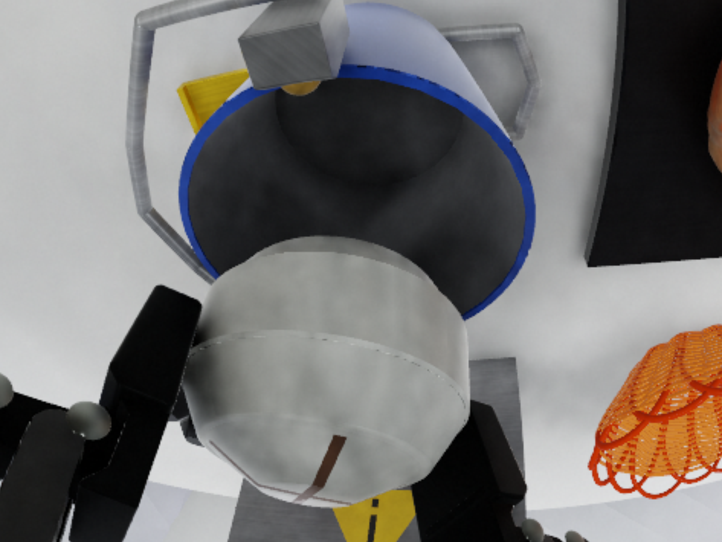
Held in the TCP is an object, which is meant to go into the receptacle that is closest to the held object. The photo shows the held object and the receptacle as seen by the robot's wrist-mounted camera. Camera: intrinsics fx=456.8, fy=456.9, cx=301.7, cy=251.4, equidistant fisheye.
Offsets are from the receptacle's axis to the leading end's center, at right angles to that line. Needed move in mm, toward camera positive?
8 mm
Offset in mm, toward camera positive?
-8 mm
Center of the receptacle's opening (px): (352, 239)
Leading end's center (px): (337, 306)
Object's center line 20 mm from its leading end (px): (320, 409)
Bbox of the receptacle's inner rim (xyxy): [187, 78, 525, 338]
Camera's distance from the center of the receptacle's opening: 8.2 cm
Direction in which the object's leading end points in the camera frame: [0.17, -0.72, 0.67]
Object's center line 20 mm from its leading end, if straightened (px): (320, 408)
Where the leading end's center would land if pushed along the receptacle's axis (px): (343, 267)
